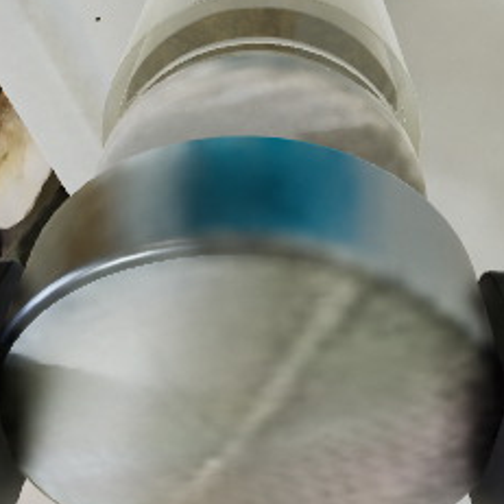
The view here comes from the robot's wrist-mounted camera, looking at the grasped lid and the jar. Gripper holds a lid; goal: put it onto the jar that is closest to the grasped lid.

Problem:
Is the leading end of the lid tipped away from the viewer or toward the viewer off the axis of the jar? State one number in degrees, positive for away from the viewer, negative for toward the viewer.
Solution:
-4

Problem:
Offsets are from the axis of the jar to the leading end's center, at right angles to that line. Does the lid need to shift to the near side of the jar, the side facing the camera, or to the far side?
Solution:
near
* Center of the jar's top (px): (256, 234)
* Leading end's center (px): (249, 321)
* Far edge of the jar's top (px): (250, 357)
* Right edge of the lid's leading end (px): (472, 332)
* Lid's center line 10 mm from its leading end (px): (245, 401)
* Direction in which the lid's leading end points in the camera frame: [0.05, -0.63, 0.77]
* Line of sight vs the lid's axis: 46 degrees
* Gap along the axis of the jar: 13 mm
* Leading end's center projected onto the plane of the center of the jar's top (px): (252, 246)
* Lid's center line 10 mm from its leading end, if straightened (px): (245, 396)
